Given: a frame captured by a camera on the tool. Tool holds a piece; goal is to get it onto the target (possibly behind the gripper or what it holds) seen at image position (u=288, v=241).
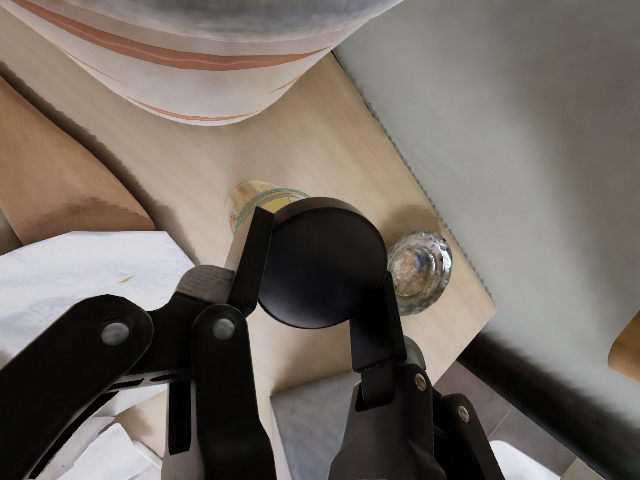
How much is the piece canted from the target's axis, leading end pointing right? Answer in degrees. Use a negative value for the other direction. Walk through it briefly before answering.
Leading end at (316, 259)
10 mm back along its center line: (321, 271)
If it were straight, that would be at (325, 267)
The difference has a component of 3.9 px left
At about 2.56 px/mm, that's 3.9 / 2.56 = 1.5 mm
Its back end leans asin(1.5 / 10) = 9° that way, so its leading end points right
Final answer: 9

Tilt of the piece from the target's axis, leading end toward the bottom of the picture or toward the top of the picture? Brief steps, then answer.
Leading end at (316, 259)
10 mm back along its center line: (321, 271)
If it were straight, that would be at (325, 267)
The difference has a component of 3.8 px toward the bottom of the picture
At about 2.55 px/mm, that's 3.8 / 2.55 = 1.5 mm
Its back end leans asin(1.5 / 10) = 9° that way, so its leading end points toward the top of the picture
Final answer: Up

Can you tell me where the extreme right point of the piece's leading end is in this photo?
(375, 255)

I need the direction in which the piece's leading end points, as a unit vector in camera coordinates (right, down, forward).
[-0.22, -0.41, 0.89]

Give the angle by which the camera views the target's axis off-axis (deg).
22

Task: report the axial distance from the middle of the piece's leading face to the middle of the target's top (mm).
25.4

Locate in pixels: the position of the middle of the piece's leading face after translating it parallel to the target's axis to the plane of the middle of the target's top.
(297, 242)
